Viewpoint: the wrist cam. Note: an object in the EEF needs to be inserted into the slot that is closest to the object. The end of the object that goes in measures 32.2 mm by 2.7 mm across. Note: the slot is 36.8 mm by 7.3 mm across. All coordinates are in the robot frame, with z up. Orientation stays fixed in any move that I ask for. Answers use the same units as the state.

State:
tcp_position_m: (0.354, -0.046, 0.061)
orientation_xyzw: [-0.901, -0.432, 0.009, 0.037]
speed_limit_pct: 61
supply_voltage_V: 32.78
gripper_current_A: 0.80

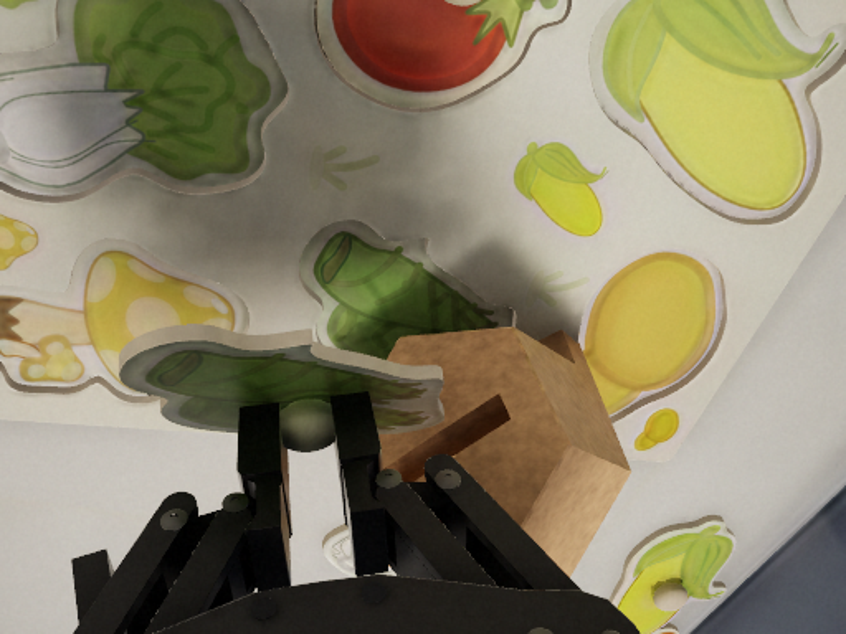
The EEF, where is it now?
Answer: (0.354, -0.046, 0.061)
